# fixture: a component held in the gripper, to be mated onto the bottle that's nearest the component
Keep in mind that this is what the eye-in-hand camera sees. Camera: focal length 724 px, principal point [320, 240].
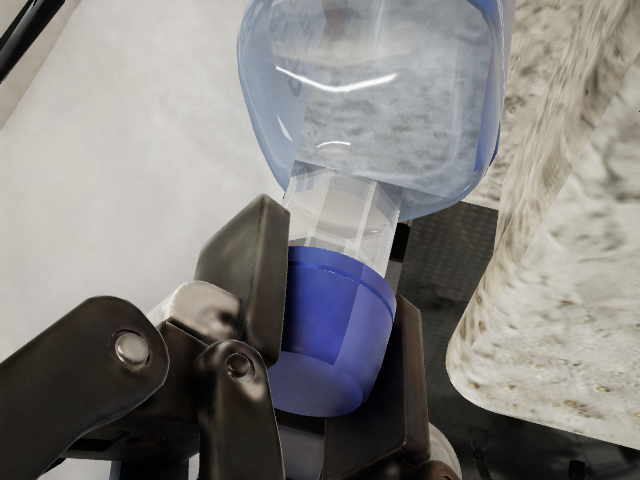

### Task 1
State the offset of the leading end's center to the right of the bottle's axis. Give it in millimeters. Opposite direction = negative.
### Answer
0.6
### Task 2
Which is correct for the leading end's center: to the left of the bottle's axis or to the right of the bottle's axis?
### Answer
Right
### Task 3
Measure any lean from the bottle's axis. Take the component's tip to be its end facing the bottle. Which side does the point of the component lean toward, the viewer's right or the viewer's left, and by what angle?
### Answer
The viewer's left, 2°
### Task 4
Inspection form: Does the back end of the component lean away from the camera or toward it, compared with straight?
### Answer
The back end leans 3° toward the camera.
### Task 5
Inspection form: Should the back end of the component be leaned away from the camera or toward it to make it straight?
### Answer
The back end should be leaned 3° away from the camera.
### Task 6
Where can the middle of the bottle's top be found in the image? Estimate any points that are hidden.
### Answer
[322, 270]
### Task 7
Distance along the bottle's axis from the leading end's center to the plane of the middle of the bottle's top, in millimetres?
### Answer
4.8 mm
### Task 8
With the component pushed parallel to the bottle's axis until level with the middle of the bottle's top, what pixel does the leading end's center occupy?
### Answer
[325, 271]
